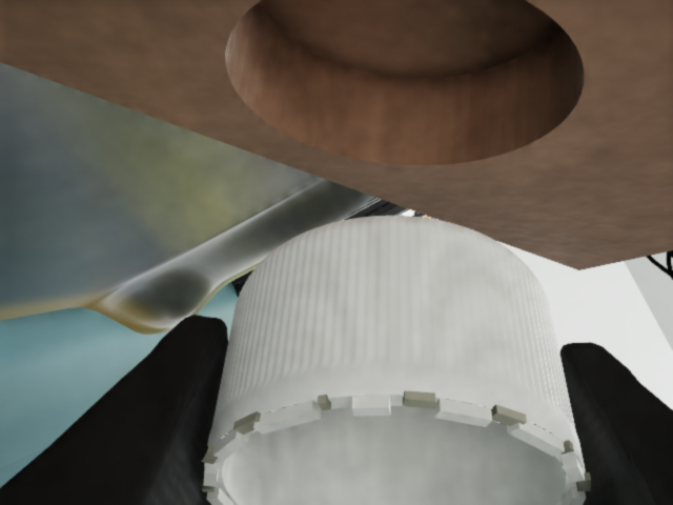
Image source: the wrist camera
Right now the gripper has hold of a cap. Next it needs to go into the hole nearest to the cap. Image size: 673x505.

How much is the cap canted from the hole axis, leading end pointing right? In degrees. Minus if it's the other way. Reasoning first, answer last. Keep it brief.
Leading end at (390, 316)
10 mm back along its center line: (390, 408)
If it were straight, that would be at (380, 420)
The difference has a component of 8.3 px right
At about 11.09 px/mm, that's 8.3 / 11.09 = 0.7 mm
Its rear end leans asin(0.7 / 10) = 4° that way, so its leading end points left
=> -4
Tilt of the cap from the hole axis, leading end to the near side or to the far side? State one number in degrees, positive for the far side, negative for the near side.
24
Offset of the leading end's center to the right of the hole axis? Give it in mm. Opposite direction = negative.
1.2
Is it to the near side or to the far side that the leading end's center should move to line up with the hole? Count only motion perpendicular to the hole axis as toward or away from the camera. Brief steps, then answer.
Leading end at (390, 316), hole at (399, 89)
Gap along the axis ≈ 18.0 mm
Pushed straight in, it lands at (406, 149)
Its miss has a component of 58.3 px to the far side
Scale that way ≈ 5.0 px/mm
Offset = 58.3 / 5.0 = 11.7 mm
=> near side
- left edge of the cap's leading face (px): (239, 309)
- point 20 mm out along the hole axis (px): (377, 307)
